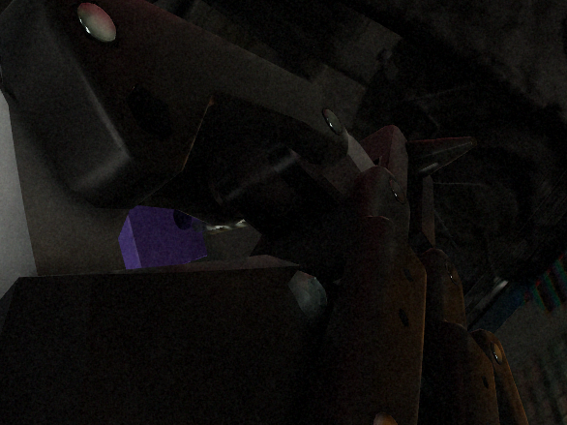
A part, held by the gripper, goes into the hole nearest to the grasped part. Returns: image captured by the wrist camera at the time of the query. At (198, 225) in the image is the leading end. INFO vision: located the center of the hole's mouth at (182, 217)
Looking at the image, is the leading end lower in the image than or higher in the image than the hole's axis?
lower
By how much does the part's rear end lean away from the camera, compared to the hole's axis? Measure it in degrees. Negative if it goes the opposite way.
-24
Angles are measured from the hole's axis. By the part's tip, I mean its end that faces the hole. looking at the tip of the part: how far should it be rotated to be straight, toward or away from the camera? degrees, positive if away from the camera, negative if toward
-24°
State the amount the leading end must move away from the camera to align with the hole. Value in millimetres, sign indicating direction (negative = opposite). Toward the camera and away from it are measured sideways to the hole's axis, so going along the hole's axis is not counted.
+1.7
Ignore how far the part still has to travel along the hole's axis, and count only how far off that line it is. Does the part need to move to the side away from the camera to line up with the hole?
Yes
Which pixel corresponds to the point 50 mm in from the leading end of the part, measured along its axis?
(257, 208)
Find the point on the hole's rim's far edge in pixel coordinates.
(191, 215)
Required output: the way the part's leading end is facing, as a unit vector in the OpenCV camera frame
[-0.51, 0.27, 0.81]
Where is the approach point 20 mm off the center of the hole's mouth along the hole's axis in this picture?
(217, 208)
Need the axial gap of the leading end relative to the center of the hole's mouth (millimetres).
9.1 mm
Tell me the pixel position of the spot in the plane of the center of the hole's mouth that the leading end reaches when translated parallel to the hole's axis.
(182, 229)
